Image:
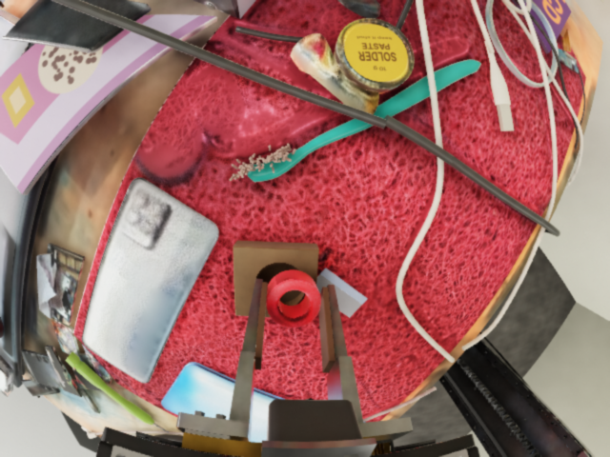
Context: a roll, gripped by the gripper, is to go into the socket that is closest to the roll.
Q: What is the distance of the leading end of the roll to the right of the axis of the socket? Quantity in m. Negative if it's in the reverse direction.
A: 0.0071
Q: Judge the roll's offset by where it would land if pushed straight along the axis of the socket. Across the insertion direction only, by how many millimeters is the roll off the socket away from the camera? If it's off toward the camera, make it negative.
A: +2.0 mm
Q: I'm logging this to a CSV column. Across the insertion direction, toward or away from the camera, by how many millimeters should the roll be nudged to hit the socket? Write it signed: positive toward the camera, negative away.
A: 2.0
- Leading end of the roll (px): [291, 293]
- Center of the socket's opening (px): [280, 286]
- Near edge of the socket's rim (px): [280, 262]
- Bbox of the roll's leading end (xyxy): [265, 269, 317, 315]
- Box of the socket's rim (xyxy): [254, 262, 305, 308]
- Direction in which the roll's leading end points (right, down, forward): [-0.14, -0.20, 0.97]
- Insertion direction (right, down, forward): [-0.06, -0.21, 0.98]
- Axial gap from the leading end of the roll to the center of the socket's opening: 0.0051 m
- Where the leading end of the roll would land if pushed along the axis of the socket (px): [291, 289]
